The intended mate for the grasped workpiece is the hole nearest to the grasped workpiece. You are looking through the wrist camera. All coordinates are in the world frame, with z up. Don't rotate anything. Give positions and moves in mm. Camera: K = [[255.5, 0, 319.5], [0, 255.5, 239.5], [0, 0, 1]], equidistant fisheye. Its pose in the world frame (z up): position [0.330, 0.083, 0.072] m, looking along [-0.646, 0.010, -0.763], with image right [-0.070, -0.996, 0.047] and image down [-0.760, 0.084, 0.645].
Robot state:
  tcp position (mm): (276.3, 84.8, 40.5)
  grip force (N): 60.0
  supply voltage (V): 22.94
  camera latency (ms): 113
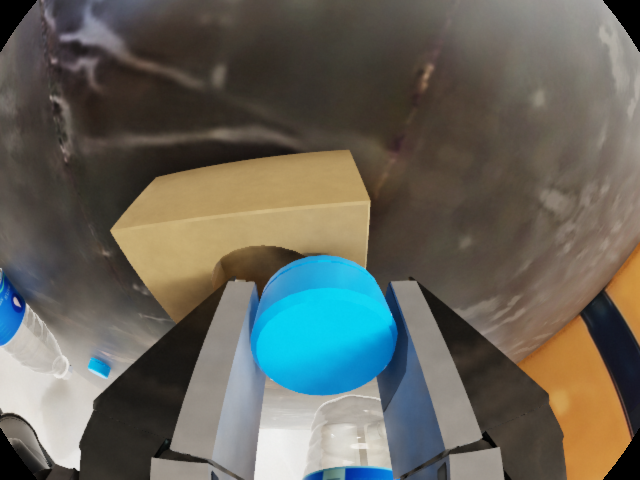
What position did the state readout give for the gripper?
(276.3, 84.8, 40.5)
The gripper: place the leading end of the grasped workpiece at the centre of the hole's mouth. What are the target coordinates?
(276.9, 98.2, 33.3)
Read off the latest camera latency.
113 ms
